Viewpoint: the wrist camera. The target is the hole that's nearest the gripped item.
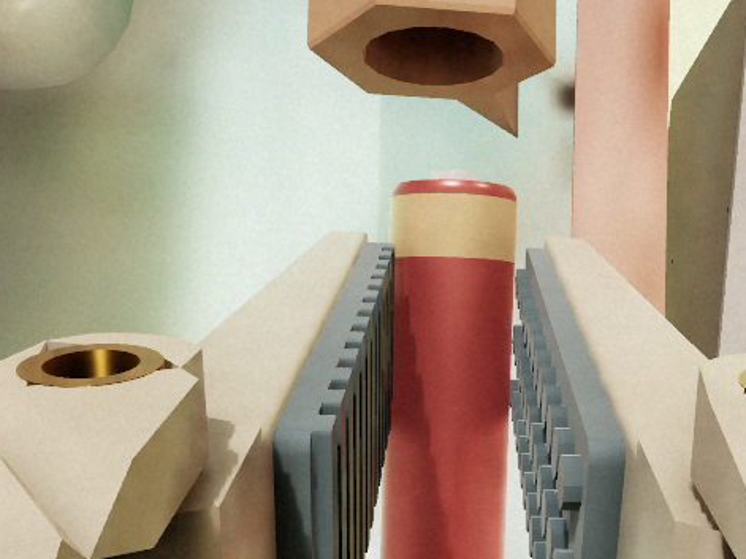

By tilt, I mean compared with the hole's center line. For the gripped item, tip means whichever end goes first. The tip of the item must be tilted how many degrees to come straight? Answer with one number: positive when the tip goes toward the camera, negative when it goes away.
-8°
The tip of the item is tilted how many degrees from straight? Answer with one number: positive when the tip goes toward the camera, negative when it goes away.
+8°
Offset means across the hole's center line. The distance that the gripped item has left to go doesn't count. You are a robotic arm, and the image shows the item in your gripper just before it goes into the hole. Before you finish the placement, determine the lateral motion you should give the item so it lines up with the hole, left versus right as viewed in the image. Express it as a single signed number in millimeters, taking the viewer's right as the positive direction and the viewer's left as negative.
-2.5 mm
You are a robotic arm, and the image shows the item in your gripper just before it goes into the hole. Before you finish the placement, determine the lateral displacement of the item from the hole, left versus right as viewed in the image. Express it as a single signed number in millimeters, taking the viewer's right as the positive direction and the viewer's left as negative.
+2.5 mm
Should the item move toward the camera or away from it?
toward
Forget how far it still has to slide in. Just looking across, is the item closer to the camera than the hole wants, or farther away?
farther away
